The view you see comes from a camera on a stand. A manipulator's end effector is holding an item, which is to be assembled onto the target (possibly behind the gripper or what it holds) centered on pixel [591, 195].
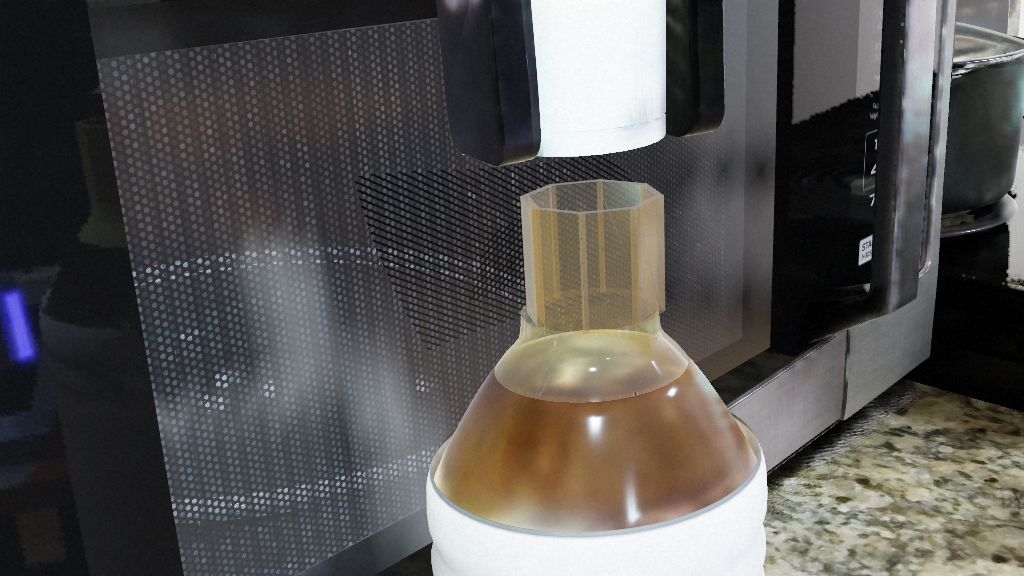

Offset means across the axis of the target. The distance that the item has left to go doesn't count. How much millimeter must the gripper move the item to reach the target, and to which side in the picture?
2.0 mm to the right
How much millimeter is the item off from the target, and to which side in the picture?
2.0 mm to the left
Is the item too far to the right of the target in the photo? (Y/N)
N
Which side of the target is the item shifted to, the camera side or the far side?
The far side, 2.6 mm.
